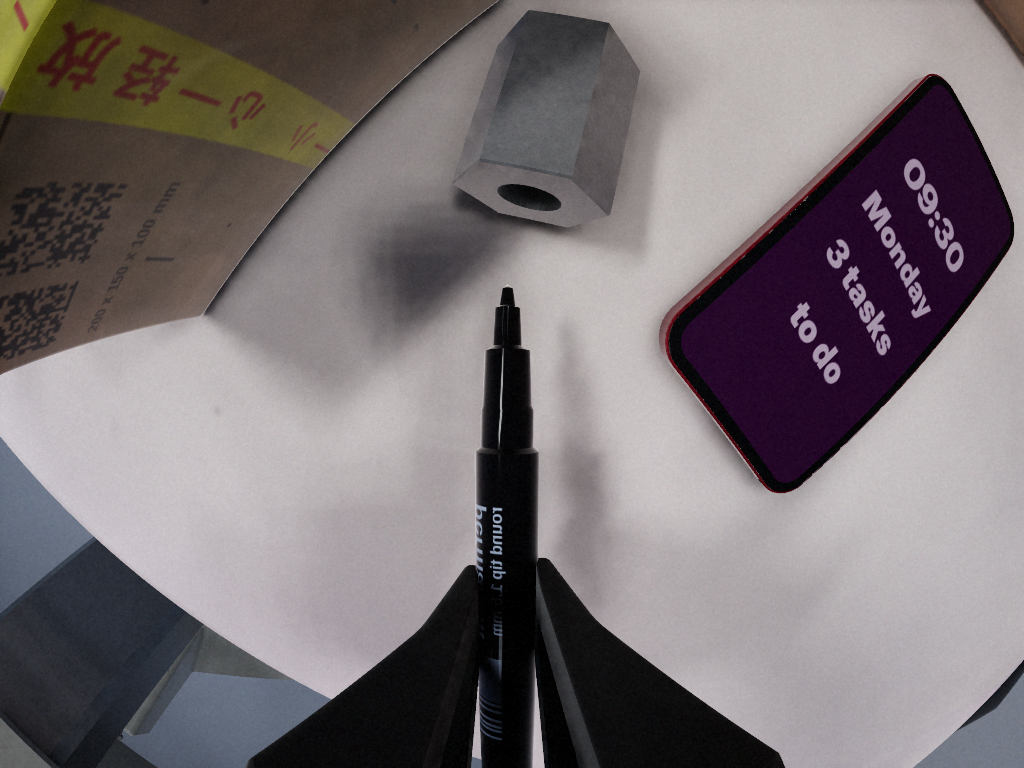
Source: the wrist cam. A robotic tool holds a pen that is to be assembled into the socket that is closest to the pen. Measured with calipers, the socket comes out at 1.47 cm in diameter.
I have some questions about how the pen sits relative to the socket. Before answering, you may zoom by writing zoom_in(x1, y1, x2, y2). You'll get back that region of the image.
zoom_in(330, 130, 690, 490)
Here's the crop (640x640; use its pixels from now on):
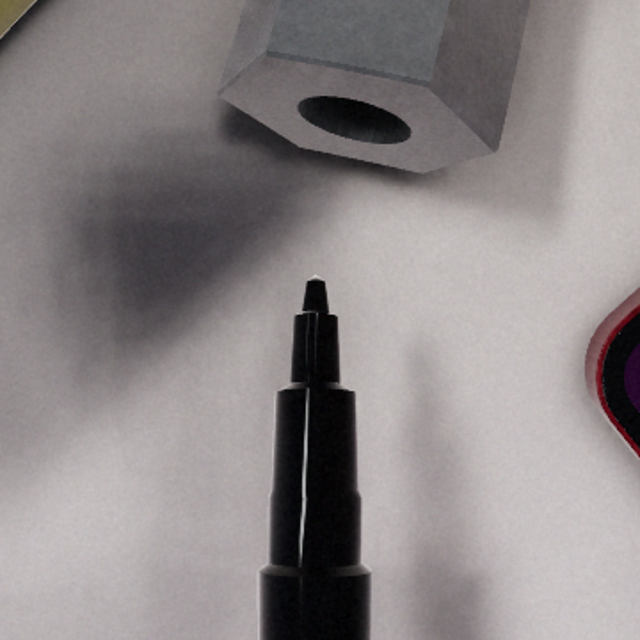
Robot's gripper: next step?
Tilt the pen's tail end 13.7° left and 5.2° away from the camera, pivoting on its leading end. Move the pen 4 mm towards the camera. Then slide it straight in.
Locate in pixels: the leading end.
(315, 274)
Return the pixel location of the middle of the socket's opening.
(354, 121)
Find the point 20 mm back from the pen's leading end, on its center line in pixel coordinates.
(315, 432)
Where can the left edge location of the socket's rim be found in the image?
(296, 106)
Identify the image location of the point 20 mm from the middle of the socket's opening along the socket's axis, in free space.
(315, 270)
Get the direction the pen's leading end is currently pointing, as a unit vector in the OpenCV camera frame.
[0.00, -1.00, 0.03]
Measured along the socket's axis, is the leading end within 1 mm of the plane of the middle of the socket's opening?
No
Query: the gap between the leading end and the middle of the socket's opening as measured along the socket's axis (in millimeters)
20
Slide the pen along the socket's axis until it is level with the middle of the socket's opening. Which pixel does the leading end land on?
(353, 130)
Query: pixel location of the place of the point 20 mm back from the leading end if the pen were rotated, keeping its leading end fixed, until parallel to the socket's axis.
(277, 428)
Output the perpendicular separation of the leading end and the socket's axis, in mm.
4
